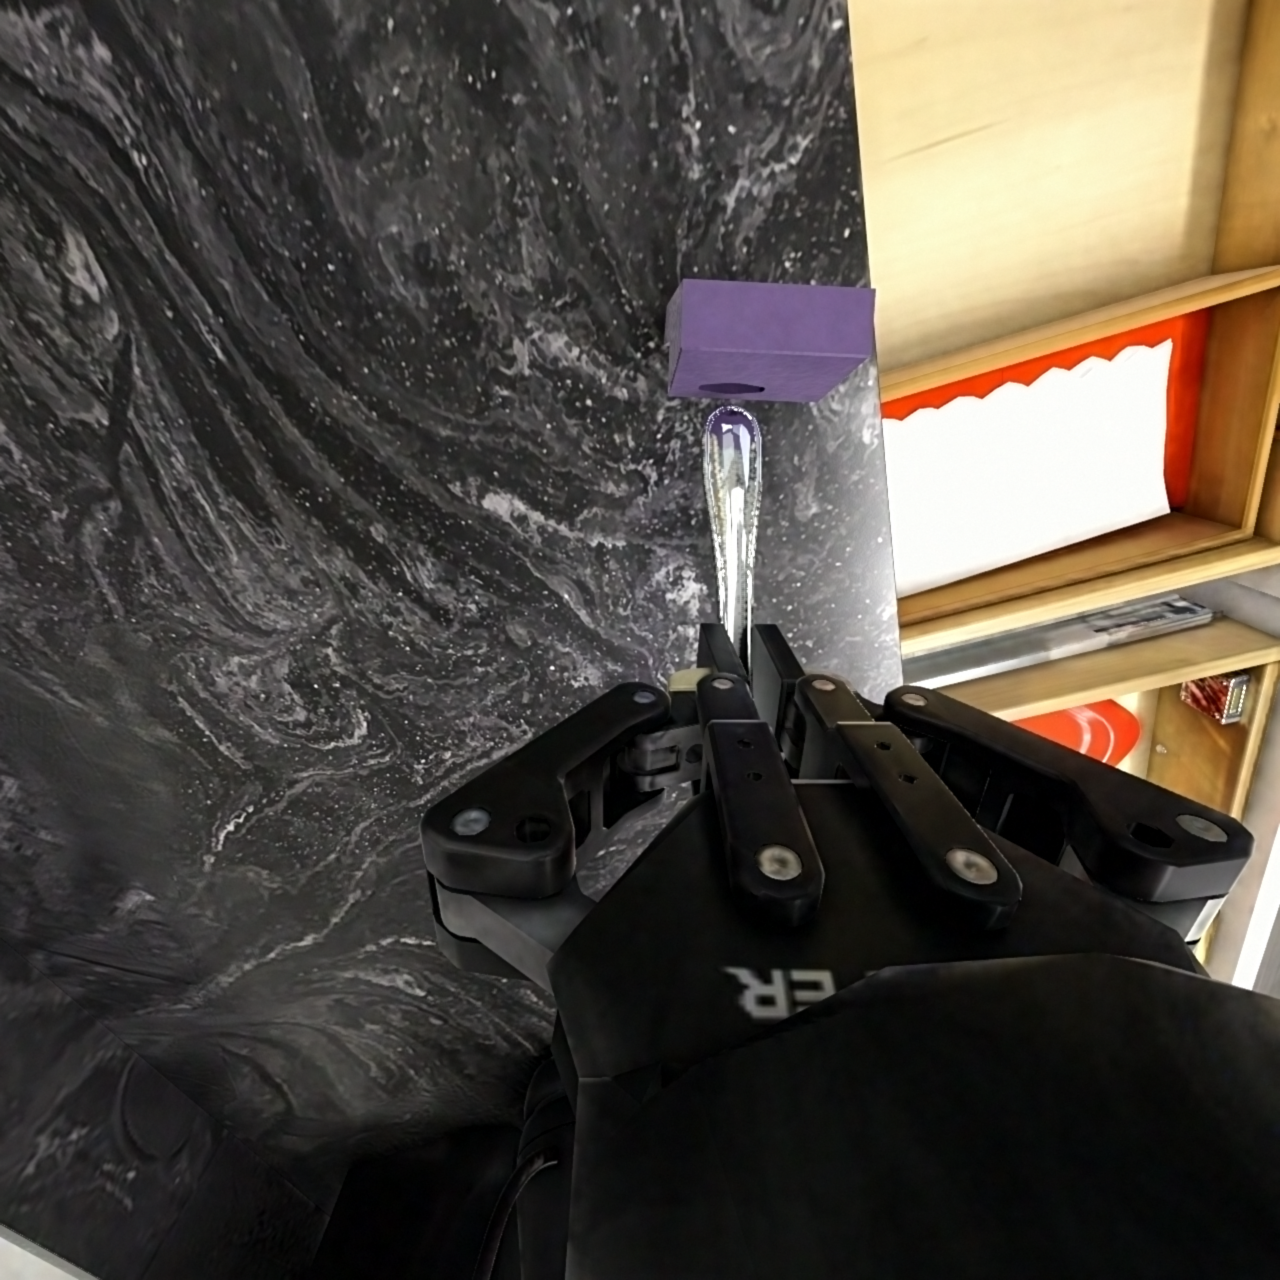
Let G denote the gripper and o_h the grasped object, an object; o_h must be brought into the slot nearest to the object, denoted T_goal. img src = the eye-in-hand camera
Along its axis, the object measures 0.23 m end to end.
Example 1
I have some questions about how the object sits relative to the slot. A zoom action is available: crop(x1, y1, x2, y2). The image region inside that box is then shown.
crop(630, 340, 900, 610)
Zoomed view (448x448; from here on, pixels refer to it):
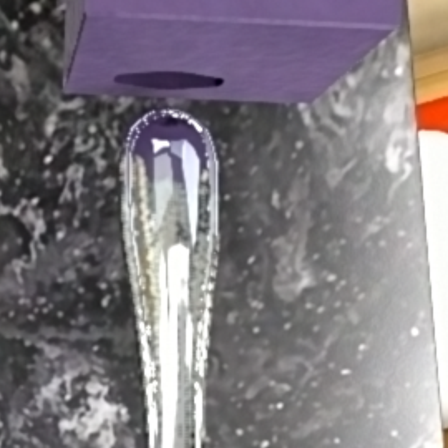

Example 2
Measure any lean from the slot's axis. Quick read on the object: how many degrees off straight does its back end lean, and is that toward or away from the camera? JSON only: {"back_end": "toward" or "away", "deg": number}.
{"back_end": "toward", "deg": 18}

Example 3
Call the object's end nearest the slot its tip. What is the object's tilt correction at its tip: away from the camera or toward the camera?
The tip needs 18° toward the camera.

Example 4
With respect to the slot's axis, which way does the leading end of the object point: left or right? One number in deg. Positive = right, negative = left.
-4

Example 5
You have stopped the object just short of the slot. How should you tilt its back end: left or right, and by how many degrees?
Left, 4°

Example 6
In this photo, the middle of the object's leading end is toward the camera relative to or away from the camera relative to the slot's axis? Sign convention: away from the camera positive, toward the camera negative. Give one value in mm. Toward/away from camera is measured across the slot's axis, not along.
-0.2

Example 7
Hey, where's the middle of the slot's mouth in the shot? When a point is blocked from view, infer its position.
(168, 80)

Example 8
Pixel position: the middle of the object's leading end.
(166, 109)

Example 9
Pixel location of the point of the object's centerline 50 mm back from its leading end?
(174, 342)

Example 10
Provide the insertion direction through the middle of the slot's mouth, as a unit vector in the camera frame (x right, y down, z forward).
[0.03, -0.99, -0.11]

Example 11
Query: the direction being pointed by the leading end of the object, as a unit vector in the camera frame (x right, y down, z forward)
[0.01, -0.98, 0.21]

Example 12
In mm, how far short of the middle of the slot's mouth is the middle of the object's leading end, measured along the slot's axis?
5.7 mm

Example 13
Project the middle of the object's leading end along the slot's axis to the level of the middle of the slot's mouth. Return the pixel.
(168, 80)

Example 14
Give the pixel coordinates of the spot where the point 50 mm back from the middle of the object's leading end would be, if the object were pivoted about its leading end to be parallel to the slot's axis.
(155, 358)
